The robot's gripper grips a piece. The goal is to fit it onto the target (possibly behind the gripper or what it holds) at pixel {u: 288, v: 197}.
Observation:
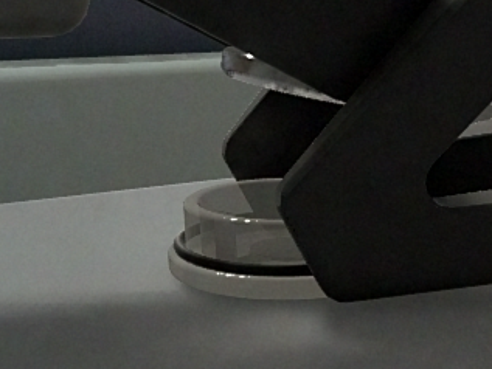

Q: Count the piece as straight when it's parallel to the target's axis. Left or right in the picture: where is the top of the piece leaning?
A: Right
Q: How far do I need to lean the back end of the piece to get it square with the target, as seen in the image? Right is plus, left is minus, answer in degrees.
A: -11°
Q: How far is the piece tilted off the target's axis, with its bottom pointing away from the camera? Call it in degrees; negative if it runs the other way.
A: -3
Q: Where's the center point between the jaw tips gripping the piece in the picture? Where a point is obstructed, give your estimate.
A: [364, 55]
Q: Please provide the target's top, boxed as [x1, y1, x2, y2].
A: [183, 176, 391, 222]
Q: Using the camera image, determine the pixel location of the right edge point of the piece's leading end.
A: [386, 108]
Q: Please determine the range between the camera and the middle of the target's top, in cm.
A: 13.3 cm
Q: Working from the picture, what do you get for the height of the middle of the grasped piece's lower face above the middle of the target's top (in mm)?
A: 12.7 mm
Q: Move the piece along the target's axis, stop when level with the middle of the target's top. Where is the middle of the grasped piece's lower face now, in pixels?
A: [307, 196]
